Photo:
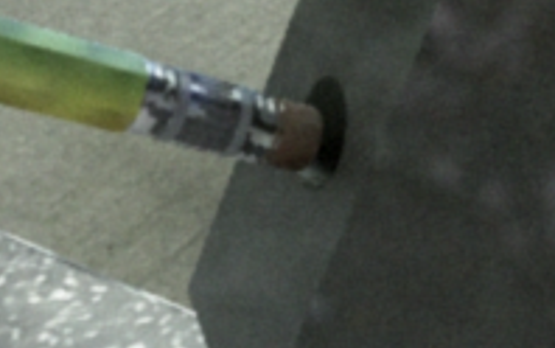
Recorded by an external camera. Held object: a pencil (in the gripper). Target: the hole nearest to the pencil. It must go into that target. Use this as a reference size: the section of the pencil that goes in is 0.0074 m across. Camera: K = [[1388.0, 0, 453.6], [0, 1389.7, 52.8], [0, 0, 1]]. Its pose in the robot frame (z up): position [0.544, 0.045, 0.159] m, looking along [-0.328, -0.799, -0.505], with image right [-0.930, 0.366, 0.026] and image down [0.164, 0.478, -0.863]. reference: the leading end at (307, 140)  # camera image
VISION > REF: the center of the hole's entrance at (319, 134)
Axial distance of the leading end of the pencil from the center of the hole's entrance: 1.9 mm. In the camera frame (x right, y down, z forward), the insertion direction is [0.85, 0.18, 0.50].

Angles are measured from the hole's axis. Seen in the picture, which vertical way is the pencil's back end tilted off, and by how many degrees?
Up, 4.7°

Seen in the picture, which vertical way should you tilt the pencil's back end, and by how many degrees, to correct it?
Down, 4.7°

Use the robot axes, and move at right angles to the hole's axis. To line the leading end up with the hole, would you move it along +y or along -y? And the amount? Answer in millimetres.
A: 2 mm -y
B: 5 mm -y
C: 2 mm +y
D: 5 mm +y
A

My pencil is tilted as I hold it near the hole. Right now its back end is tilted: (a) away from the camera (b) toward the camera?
b

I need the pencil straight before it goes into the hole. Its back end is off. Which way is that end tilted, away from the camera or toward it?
Toward the camera.

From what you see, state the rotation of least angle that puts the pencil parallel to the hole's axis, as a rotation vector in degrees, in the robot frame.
[0, 5, 0]

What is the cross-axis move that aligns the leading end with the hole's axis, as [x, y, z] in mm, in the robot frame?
[0.0, -1.7, 0.0]

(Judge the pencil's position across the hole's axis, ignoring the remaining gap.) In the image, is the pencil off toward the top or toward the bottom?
Bottom

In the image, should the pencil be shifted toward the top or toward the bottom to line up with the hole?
Toward the top

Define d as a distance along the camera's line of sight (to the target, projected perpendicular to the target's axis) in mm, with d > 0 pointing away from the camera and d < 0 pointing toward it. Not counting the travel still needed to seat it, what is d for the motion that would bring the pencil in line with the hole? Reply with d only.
1

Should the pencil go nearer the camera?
No

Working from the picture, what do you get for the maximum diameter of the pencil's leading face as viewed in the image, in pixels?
67

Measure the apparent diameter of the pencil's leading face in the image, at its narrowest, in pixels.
30

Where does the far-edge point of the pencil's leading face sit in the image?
(293, 137)

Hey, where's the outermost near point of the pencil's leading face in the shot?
(322, 143)

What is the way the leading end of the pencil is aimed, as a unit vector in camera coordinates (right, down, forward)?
[0.81, 0.26, 0.53]

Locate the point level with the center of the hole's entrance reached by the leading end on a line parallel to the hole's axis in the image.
(324, 143)
